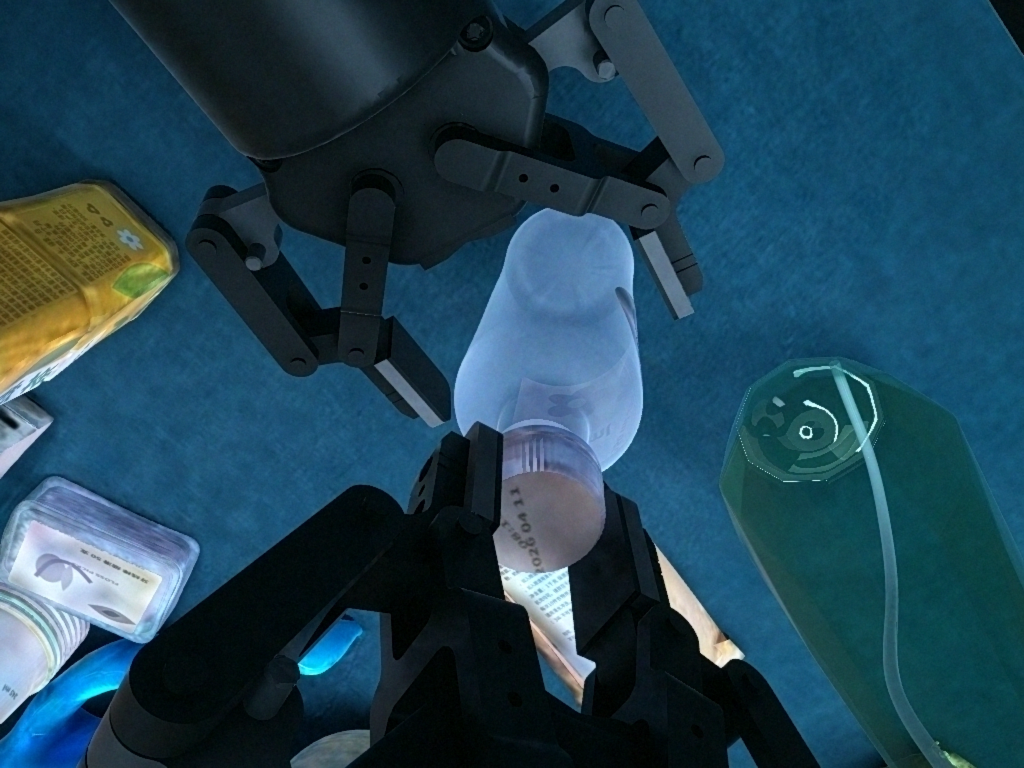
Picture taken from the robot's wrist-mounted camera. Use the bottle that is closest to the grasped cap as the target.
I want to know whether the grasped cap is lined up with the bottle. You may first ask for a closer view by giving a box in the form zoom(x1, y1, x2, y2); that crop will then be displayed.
zoom(410, 370, 620, 580)
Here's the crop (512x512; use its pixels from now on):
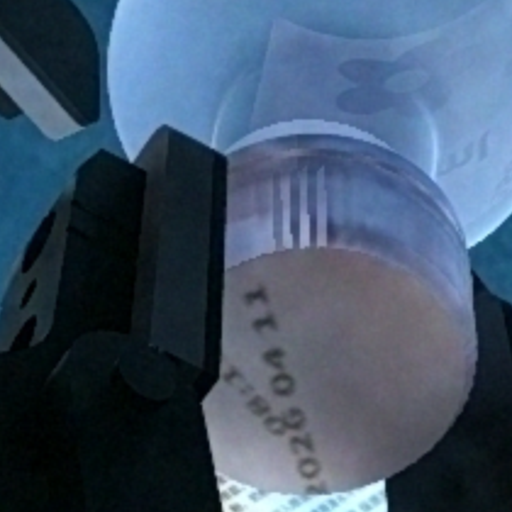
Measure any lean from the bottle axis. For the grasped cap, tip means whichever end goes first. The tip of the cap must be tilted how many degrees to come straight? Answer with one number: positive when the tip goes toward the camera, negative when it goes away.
-2°
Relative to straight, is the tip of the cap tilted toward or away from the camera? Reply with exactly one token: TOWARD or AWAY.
TOWARD
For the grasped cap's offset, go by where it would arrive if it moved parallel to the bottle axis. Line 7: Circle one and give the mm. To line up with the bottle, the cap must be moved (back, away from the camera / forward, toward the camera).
Forward, toward the camera, 2.0 mm
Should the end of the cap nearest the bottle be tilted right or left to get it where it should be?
right
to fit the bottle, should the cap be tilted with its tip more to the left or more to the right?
right
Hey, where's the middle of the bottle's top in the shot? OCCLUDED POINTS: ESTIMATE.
(312, 224)
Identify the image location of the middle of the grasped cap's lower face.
(308, 269)
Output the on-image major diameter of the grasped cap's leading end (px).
318 px
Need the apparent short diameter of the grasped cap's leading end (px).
262 px
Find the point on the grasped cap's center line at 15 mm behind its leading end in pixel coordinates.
(316, 358)
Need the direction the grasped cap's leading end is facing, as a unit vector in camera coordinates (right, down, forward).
[-0.02, -0.46, 0.89]
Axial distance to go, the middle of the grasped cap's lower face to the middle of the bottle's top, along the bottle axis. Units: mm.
5.8 mm
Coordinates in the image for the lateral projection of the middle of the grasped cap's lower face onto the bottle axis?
(309, 253)
